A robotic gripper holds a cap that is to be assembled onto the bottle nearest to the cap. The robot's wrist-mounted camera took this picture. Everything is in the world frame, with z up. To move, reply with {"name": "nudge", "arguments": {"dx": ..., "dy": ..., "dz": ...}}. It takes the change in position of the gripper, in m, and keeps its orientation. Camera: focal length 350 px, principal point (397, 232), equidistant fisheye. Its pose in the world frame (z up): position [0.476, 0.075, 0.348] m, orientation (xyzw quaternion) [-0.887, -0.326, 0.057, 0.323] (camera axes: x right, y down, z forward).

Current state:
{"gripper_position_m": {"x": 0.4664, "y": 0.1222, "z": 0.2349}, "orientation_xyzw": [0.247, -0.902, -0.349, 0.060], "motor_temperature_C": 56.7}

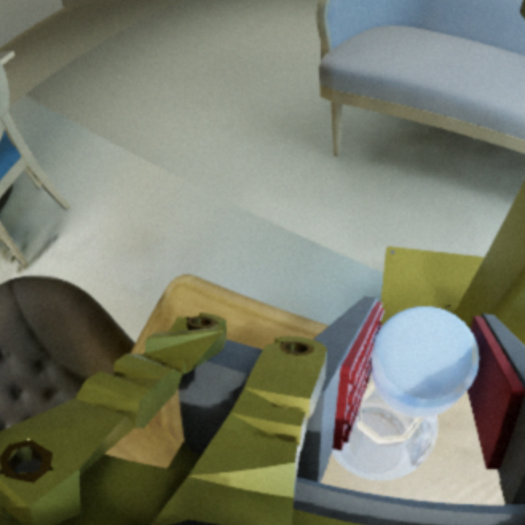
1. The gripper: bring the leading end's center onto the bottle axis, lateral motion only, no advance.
{"name": "nudge", "arguments": {"dx": -0.0007, "dy": -0.0128, "dz": 0.0000}}
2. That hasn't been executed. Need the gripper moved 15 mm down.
{"name": "nudge", "arguments": {"dx": 0.0000, "dy": 0.0000, "dz": -0.0150}}
